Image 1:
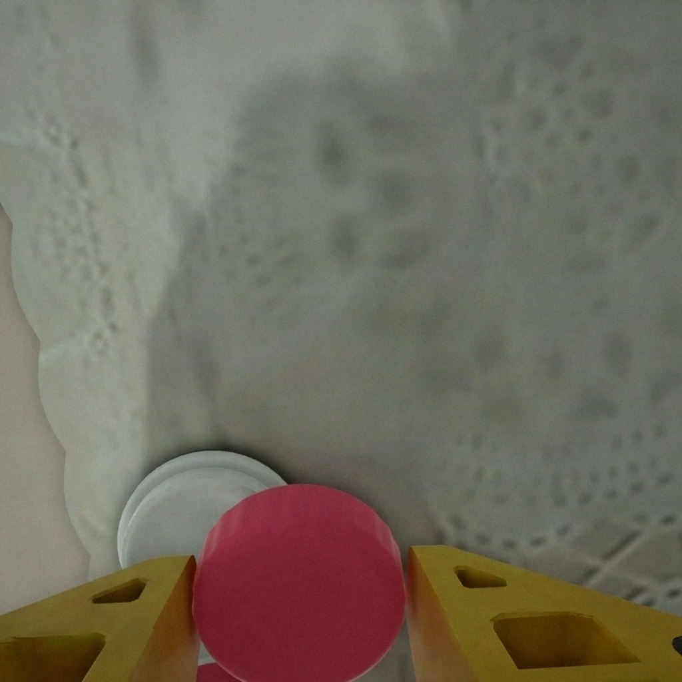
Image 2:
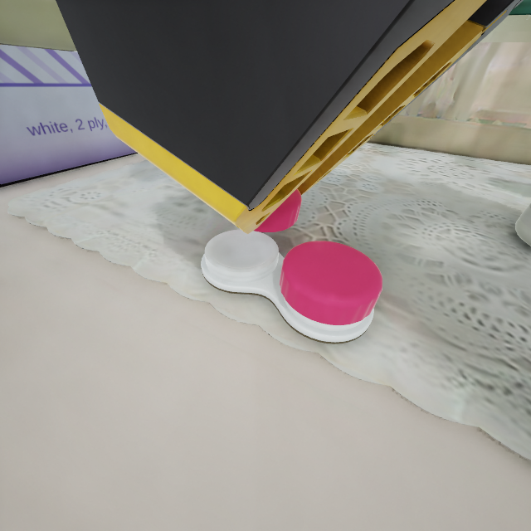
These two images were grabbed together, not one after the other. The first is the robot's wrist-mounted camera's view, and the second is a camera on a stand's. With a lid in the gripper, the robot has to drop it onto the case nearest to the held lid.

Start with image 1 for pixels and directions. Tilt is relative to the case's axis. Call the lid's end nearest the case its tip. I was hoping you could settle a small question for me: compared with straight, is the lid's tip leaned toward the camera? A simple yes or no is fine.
Yes
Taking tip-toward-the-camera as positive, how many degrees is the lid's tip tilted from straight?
7 degrees
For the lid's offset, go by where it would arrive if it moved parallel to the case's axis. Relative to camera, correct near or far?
Far
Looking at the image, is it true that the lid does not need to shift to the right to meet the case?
Yes
